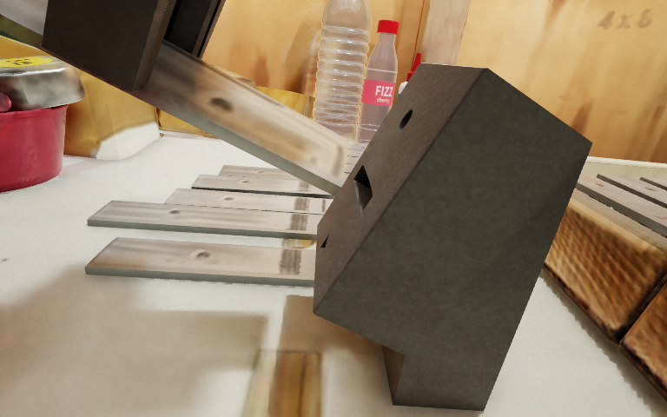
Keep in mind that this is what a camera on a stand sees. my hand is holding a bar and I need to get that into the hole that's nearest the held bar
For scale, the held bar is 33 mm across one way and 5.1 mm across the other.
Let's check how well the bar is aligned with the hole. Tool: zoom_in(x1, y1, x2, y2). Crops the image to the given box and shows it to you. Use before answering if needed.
zoom_in(140, 0, 460, 320)
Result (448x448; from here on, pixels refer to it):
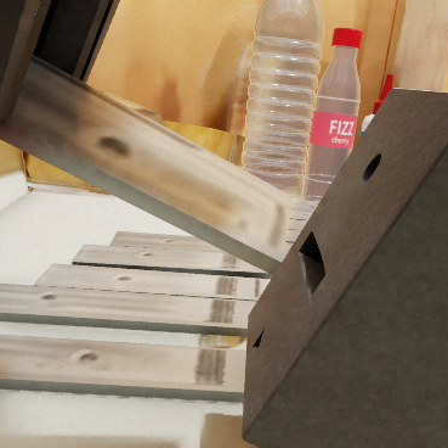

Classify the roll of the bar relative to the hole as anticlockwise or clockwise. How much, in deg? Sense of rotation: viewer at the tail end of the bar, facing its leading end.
Clockwise, 18°

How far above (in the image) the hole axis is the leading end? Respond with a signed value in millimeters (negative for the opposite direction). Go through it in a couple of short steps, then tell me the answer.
Leading end at (284, 232), hole at (310, 260)
Gap along the axis ≈ 9.6 mm
Pushed straight in, it lands at (313, 248)
Its miss has a component of 11.5 px toward the top of the picture
Scale that way ≈ 3.65 px/mm
Offset = 11.5 / 3.65 = 3.2 mm
Answer: 3.2
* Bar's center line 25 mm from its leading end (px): (201, 188)
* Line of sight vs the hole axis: 75°
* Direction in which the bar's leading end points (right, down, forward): [0.87, 0.43, 0.23]
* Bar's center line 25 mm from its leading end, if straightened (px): (203, 186)
